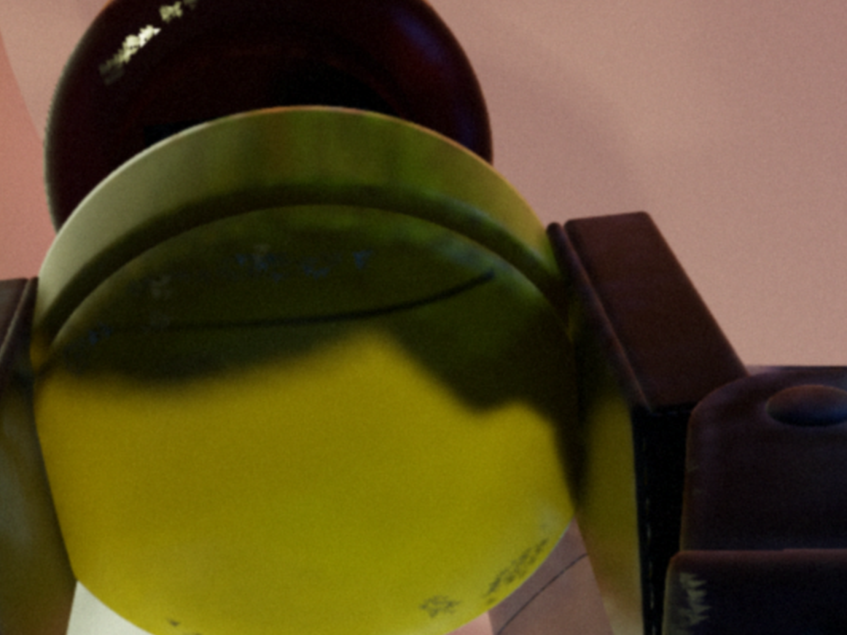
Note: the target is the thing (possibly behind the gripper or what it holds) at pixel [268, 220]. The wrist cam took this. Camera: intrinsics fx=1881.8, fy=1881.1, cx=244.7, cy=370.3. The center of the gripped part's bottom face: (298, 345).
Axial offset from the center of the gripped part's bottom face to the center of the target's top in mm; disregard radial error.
Can't tell exactly when looking along the axis: about 26 to 45 mm. A look from the side would settle it.

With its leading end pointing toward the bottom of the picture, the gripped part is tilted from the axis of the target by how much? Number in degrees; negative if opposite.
-19.3

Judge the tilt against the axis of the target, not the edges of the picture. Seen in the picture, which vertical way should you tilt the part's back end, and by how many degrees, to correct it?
Up, 19.3°

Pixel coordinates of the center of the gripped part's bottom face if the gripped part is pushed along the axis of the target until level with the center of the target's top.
(291, 223)

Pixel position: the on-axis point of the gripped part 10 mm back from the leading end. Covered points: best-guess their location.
(307, 428)

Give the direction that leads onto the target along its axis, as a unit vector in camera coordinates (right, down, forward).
[0.01, -0.29, 0.96]

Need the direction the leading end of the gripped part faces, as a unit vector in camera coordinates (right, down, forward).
[-0.04, -0.59, 0.80]

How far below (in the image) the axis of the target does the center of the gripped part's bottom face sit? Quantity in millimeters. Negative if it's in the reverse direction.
0.3

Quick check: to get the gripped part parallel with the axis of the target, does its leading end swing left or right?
Right

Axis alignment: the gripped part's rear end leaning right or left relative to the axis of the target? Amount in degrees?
2.6 deg right

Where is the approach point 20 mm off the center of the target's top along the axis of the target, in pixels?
(268, 272)

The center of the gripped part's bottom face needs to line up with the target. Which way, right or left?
Left

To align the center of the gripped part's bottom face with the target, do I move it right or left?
Left
